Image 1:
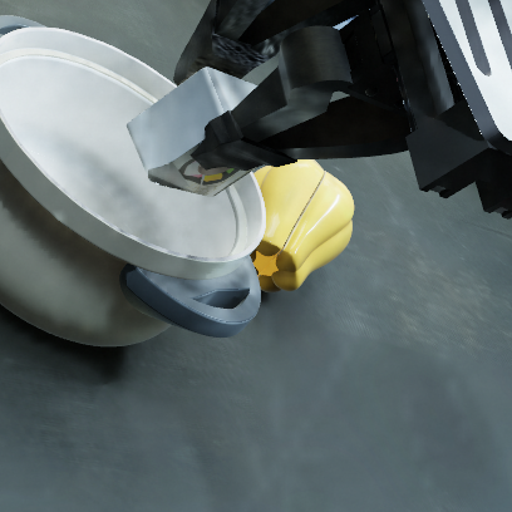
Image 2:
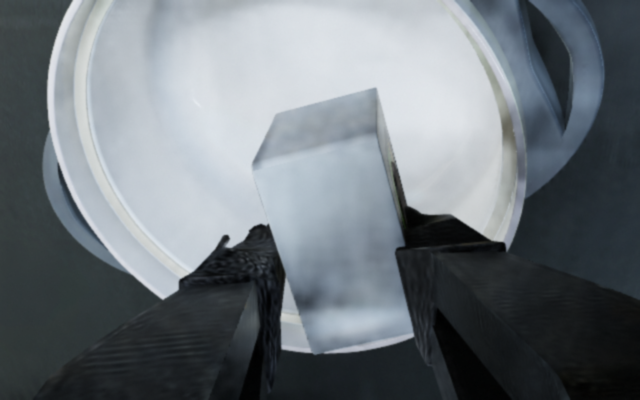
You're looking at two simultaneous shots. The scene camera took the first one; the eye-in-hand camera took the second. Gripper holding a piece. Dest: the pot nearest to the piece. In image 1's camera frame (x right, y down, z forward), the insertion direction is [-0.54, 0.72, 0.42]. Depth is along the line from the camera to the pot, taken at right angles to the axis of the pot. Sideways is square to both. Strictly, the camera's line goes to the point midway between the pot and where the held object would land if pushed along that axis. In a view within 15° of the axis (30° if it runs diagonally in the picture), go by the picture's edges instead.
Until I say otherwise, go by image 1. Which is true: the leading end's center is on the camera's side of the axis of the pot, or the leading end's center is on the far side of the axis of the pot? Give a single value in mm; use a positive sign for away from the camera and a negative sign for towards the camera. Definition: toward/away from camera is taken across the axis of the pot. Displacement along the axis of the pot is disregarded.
-14.2

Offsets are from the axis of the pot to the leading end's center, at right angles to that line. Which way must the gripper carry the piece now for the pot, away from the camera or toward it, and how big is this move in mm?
Away from the camera, 14.2 mm.

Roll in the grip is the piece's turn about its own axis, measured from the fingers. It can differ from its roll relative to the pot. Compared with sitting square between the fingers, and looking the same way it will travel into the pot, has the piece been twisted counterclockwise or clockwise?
counterclockwise

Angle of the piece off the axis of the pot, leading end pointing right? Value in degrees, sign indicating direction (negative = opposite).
-15.0

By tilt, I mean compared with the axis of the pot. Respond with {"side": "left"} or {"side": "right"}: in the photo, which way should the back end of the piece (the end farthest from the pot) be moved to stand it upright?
{"side": "left"}

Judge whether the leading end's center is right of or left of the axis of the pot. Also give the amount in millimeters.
right, 15.6 mm
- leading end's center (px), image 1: (168, 162)
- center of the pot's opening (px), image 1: (131, 137)
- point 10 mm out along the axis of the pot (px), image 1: (147, 117)
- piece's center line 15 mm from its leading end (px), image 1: (201, 140)
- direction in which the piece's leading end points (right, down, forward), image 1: [-0.72, 0.53, 0.44]
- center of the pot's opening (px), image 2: (272, 169)
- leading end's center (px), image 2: (349, 181)
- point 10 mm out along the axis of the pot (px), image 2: (259, 191)
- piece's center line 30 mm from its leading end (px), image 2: (344, 237)
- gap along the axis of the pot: 8.3 mm
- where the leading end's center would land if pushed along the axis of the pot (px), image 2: (357, 163)
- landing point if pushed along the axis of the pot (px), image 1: (155, 179)

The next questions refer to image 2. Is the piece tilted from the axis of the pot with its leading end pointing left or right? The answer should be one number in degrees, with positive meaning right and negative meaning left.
-4.4
